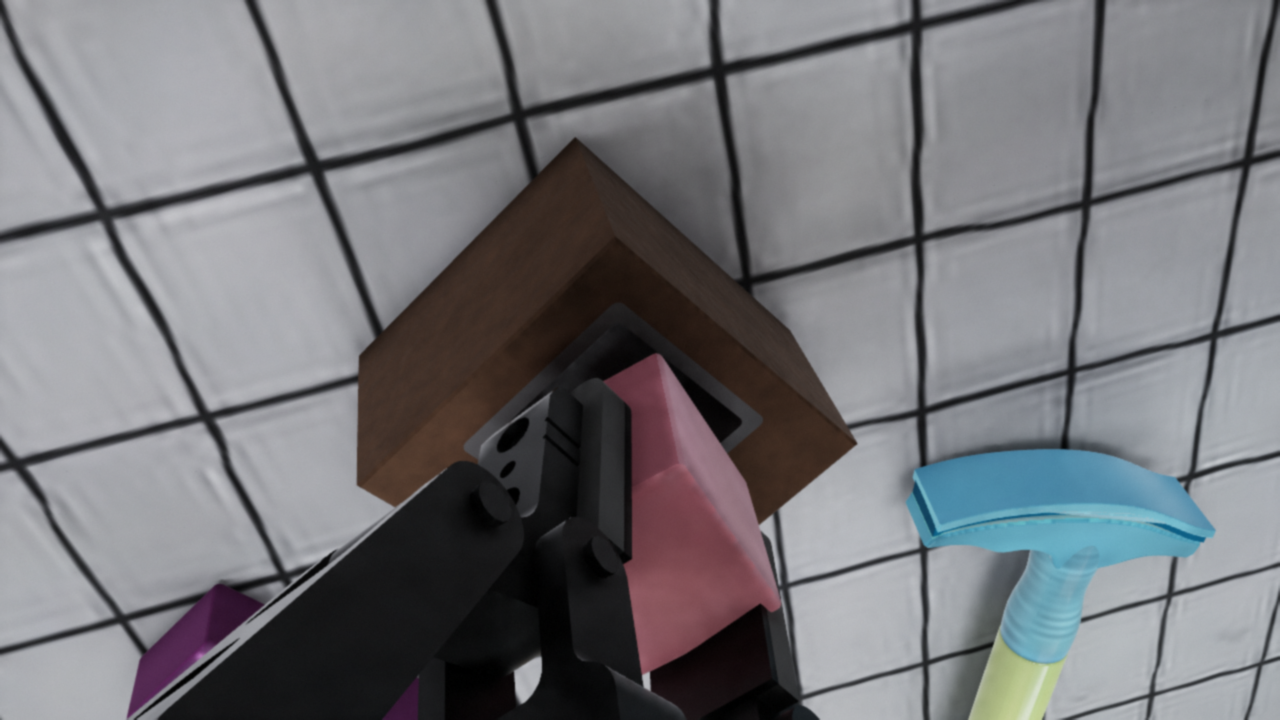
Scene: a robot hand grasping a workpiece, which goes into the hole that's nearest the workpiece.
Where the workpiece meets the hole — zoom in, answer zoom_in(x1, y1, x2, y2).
zoom_in(250, 150, 780, 680)
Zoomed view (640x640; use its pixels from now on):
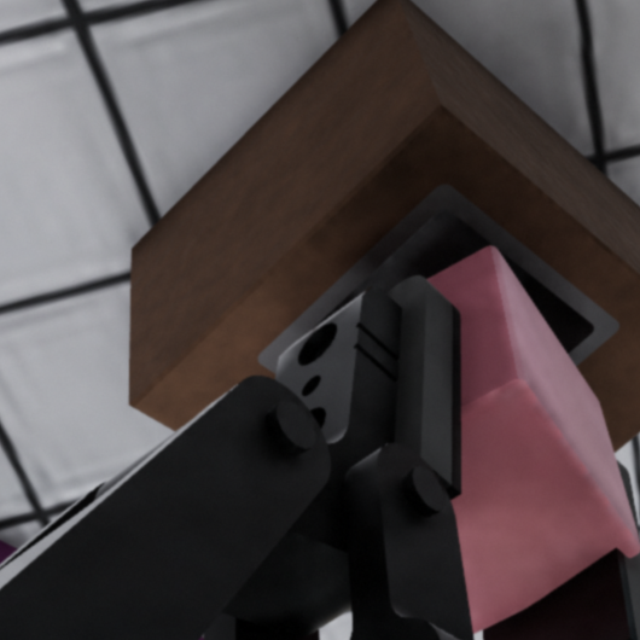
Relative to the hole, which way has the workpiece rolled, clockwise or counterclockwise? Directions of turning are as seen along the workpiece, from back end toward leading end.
clockwise
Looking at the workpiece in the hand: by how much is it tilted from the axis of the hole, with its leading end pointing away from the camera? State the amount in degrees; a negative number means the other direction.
6
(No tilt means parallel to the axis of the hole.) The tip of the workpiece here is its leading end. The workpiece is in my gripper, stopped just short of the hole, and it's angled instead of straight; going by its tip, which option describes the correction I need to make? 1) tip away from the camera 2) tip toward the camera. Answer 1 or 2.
2
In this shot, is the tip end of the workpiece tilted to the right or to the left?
It's tilted to the right.
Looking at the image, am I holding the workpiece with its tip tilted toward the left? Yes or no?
No
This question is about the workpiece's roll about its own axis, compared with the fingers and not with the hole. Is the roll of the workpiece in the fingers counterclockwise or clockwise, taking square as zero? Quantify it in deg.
10° clockwise
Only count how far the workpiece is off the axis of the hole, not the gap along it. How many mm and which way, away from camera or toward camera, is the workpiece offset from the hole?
2 mm away from the camera.
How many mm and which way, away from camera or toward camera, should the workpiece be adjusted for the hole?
2 mm toward the camera.
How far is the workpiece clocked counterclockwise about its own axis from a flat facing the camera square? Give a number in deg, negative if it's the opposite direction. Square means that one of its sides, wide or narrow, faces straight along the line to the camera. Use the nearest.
24
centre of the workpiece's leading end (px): [453, 375]
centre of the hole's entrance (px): [443, 342]
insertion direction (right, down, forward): [-0.20, -0.55, 0.81]
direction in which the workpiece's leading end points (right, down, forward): [-0.09, -0.49, 0.87]
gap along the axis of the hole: 5 mm
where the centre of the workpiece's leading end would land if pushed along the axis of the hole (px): [446, 354]
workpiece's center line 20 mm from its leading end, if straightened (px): [482, 469]
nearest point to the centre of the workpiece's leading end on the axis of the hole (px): [449, 363]
